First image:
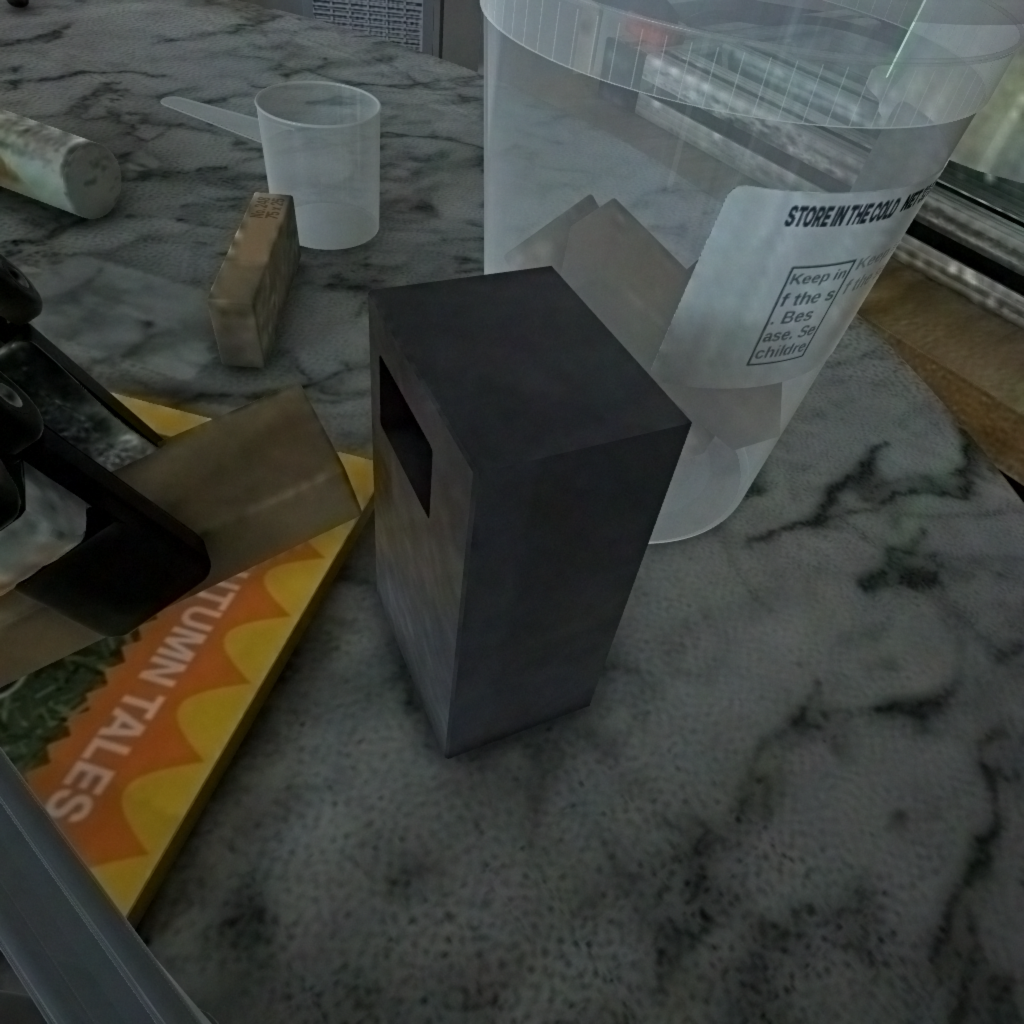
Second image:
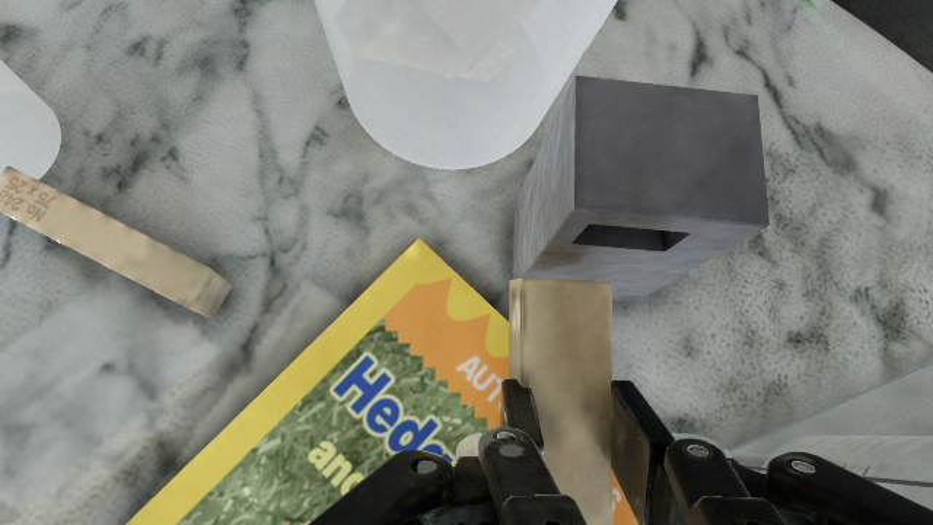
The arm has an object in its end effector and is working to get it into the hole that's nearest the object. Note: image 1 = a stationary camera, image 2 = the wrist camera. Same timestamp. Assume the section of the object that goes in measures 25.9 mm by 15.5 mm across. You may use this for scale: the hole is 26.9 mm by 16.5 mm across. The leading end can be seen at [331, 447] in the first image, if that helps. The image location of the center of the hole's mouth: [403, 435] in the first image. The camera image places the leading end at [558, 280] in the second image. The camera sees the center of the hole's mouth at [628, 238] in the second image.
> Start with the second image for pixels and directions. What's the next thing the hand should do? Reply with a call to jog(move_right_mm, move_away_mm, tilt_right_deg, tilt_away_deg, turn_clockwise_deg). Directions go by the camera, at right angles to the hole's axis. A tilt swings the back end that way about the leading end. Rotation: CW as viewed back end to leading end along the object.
jog(18.8, -8.4, 1, -14, -4)
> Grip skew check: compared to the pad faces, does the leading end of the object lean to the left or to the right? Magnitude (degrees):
Right, 1°
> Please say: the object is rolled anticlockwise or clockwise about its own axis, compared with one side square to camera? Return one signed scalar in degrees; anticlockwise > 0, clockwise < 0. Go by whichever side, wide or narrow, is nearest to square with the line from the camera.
-17
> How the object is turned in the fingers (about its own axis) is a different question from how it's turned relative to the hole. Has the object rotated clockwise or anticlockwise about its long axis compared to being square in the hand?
Clockwise
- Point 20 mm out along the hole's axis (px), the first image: [288, 459]
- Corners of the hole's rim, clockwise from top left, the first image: [379, 352], [432, 449], [429, 521], [380, 424]
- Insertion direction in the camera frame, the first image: [0.90, -0.23, 0.36]
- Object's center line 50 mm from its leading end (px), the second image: [556, 461]
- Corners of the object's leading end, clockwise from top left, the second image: [508, 279], [521, 278], [612, 281], [592, 281]
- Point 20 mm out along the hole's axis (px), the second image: [630, 312]
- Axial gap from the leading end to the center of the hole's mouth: 9 mm
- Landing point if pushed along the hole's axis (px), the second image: [559, 248]
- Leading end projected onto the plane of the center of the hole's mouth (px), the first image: [377, 438]
